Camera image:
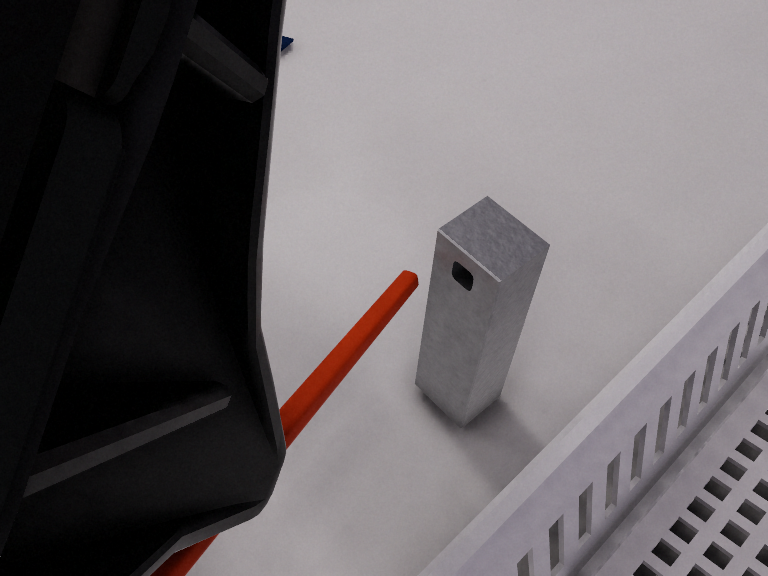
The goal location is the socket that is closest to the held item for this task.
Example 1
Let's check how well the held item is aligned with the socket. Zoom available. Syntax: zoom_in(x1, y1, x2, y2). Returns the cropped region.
zoom_in(260, 140, 520, 400)
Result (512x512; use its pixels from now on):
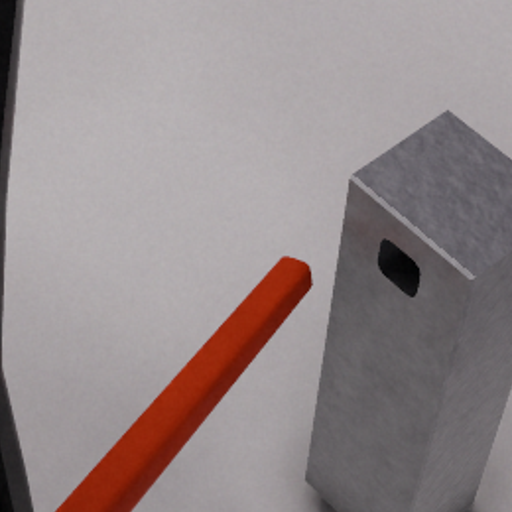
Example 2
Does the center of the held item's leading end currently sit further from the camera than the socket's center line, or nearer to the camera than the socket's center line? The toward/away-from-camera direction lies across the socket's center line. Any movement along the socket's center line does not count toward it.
Further
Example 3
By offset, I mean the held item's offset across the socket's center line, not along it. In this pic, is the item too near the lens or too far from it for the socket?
Too far
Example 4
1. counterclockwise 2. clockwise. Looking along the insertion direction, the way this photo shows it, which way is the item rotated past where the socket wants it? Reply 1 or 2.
1
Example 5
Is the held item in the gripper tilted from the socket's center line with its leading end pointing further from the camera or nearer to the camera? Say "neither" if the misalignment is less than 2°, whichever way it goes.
Further
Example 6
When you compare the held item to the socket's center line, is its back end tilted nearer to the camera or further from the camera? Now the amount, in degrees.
10° nearer
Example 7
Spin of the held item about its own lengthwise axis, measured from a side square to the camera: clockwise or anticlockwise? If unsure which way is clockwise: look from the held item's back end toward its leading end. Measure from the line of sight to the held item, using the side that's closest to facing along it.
Anticlockwise
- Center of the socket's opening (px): (398, 268)
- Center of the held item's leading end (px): (298, 269)
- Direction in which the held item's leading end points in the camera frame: [0.54, -0.62, 0.57]
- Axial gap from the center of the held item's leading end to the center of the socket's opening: 6.1 mm
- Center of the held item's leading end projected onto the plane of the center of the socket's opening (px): (338, 242)
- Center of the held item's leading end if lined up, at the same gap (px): (358, 297)
